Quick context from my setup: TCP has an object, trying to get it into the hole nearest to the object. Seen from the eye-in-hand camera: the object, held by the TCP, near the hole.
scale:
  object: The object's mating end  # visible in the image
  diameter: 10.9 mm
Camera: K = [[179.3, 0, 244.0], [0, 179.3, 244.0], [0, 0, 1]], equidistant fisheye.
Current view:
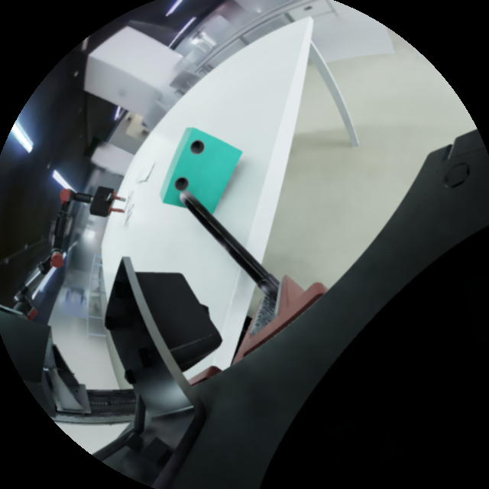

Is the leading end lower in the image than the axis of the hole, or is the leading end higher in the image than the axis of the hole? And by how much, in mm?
6.3 mm lower
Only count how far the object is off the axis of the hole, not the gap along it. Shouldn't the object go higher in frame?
Yes
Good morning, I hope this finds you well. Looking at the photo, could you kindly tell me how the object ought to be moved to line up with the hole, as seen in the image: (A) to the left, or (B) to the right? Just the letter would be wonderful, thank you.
B
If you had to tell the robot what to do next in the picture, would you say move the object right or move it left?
I'd say move it right.
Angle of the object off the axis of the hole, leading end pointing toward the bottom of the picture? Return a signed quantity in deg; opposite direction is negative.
-20
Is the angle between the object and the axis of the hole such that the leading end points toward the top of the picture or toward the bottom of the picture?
Up
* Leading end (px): (183, 194)
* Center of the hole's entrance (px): (181, 184)
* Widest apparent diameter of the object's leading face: 12 px
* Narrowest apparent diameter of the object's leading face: 8 px
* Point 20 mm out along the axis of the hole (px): (187, 190)
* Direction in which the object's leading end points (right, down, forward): [-0.67, -0.68, 0.29]
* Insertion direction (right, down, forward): [-0.52, -0.55, 0.66]
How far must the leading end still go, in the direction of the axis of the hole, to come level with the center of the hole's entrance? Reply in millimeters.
Can't tell exactly at this size: about 8 to 26 mm. A closer look would settle it.
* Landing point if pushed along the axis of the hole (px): (181, 190)
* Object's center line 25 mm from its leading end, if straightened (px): (191, 205)
